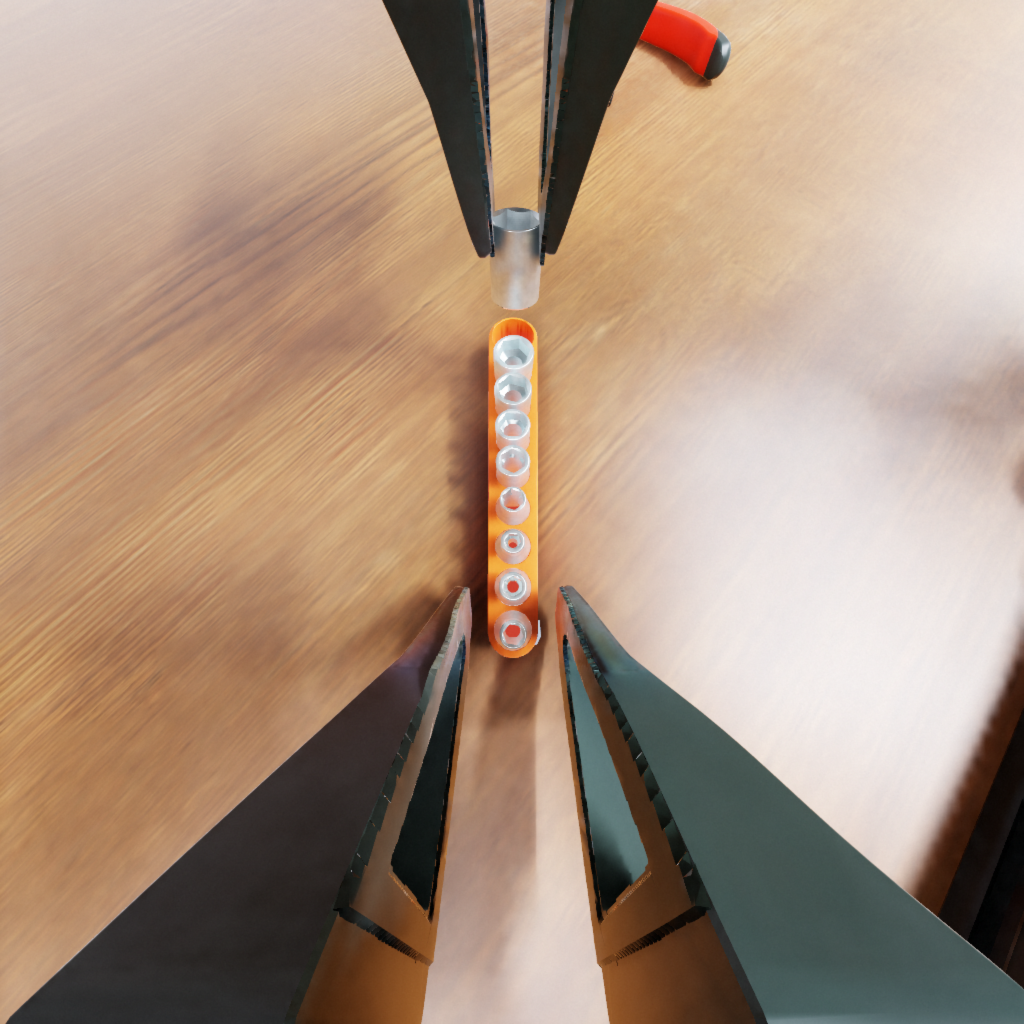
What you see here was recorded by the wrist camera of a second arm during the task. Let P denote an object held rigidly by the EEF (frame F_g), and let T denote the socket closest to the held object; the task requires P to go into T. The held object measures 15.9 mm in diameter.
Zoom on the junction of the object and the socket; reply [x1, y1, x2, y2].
[390, 160, 630, 400]
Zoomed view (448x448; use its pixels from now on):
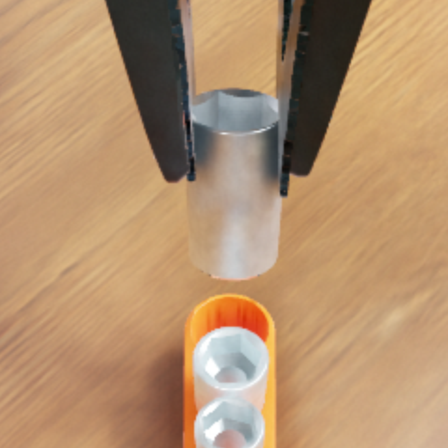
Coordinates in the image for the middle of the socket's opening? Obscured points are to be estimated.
(229, 328)
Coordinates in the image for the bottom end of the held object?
(233, 256)
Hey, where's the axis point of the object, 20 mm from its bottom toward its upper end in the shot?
(236, 113)
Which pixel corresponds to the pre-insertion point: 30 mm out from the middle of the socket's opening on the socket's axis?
(230, 179)
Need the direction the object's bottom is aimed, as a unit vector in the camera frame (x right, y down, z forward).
[-0.02, 0.48, 0.88]
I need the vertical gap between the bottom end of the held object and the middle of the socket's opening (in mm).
16.7 mm
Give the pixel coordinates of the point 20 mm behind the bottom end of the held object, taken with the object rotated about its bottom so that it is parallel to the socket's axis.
(234, 133)
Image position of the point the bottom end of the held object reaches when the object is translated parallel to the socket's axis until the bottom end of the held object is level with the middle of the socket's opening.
(232, 329)
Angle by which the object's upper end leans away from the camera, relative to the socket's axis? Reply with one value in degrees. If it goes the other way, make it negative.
14.4
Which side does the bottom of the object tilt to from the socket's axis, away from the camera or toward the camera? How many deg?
Toward, 14.4 deg
